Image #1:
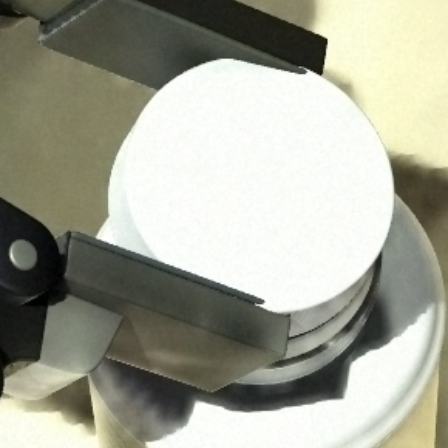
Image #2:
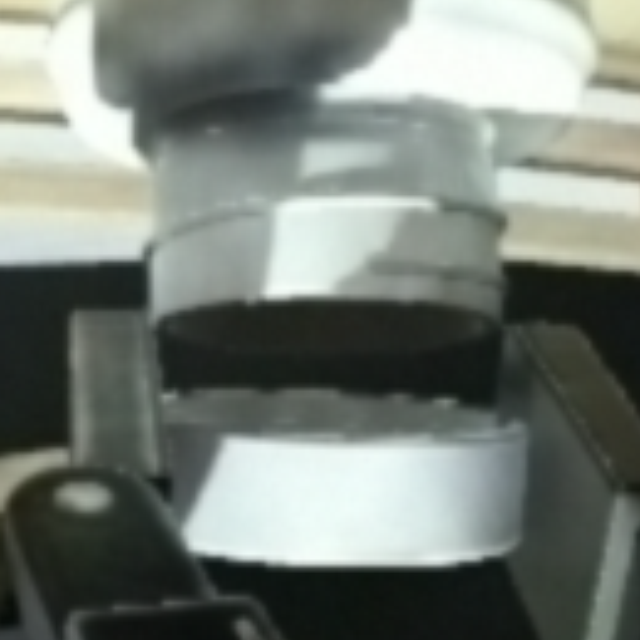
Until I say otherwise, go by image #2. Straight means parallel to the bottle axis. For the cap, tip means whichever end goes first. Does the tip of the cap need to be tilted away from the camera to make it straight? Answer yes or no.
yes
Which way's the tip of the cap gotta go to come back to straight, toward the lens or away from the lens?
Away
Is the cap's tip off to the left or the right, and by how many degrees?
The right, 2°
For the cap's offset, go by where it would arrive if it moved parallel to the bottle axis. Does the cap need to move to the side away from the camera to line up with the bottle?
Yes
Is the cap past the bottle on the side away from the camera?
No
